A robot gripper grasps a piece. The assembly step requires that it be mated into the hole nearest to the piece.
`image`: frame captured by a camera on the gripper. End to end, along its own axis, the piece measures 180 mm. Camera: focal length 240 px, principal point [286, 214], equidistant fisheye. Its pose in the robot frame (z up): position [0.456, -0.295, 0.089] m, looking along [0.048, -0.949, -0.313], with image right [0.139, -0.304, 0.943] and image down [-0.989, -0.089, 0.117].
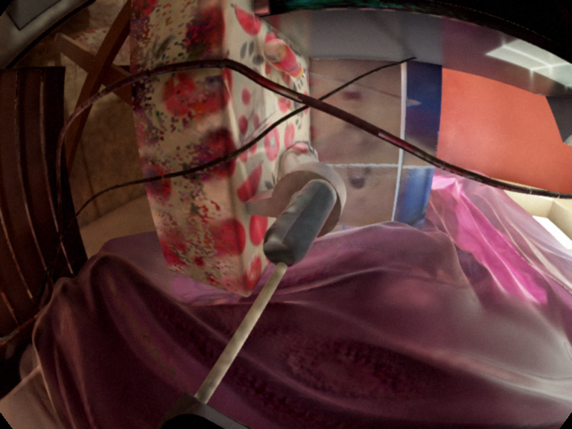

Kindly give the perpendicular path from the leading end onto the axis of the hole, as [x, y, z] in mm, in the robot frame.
[-12.0, -6.3, -13.0]
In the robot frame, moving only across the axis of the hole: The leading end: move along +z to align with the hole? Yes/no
No
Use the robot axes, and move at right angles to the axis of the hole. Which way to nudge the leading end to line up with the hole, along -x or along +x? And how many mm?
-x, 12.0 mm
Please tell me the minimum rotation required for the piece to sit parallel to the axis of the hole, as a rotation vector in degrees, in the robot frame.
[5, 3, -11]
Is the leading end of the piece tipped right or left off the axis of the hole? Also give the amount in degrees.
Right, 5 degrees
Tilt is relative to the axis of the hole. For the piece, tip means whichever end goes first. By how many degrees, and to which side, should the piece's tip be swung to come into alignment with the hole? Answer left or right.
5 degrees, left
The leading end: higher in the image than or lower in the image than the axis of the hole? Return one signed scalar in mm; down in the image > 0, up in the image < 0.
-13.8
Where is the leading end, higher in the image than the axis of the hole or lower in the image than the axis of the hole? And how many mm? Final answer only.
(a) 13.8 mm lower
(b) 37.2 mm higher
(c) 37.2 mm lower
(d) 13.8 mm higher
d
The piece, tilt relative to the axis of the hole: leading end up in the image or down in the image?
Up
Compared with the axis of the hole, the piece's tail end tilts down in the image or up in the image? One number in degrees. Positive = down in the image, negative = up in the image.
11
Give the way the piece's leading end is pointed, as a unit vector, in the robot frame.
[0.63, -0.77, 0.10]
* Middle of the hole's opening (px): [304, 206]
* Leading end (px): [322, 191]
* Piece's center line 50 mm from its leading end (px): [291, 239]
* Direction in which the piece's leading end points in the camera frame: [0.41, -0.54, 0.73]
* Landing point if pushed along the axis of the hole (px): [323, 189]
